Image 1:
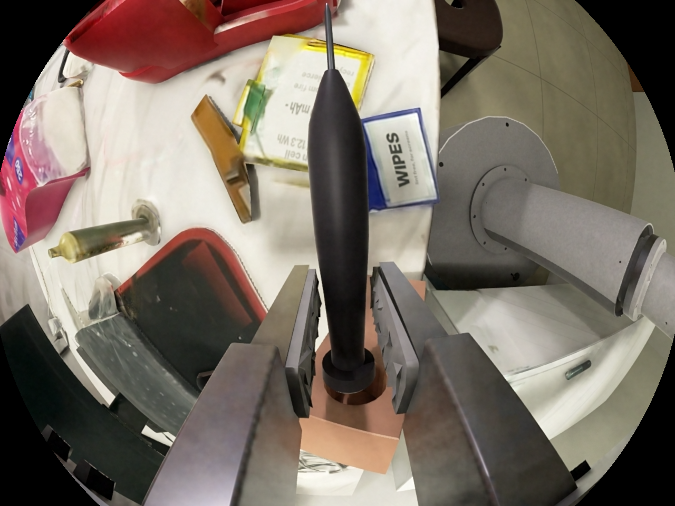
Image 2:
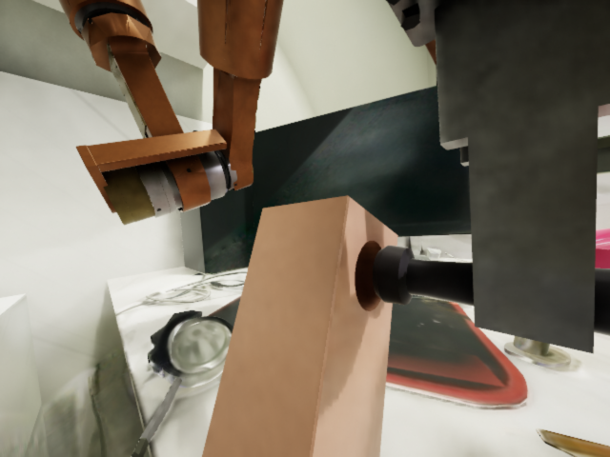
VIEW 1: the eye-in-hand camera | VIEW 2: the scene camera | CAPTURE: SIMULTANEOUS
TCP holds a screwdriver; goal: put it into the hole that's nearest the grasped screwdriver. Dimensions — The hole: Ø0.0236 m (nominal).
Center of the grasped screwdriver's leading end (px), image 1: (349, 376)
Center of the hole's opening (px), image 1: (355, 379)
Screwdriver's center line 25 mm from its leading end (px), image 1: (346, 322)
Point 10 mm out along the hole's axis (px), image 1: (355, 361)
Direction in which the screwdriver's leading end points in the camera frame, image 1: [0.06, 0.94, 0.33]
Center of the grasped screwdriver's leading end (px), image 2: (382, 272)
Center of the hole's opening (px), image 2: (372, 275)
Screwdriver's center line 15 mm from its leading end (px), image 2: (431, 278)
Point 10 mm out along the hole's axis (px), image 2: (402, 278)
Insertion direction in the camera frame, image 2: [-0.74, 0.03, 0.67]
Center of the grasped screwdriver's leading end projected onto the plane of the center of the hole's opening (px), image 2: (375, 271)
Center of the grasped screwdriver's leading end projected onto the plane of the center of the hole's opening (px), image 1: (349, 380)

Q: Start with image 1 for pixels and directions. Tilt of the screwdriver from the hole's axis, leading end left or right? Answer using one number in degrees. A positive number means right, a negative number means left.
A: 1

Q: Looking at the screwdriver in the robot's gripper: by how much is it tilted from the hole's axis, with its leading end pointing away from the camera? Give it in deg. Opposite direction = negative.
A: -1

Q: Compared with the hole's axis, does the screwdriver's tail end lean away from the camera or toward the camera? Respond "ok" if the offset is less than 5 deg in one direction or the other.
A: ok

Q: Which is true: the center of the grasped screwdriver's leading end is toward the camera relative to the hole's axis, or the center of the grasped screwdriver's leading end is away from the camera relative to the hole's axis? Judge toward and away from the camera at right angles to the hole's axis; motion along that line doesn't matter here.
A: Toward

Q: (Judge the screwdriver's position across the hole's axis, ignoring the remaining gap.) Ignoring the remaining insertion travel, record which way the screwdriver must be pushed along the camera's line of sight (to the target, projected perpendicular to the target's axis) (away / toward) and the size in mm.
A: Away, 0.7 mm

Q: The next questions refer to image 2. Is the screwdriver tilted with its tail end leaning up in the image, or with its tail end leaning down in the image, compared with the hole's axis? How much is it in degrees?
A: 1 deg down

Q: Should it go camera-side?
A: Yes.
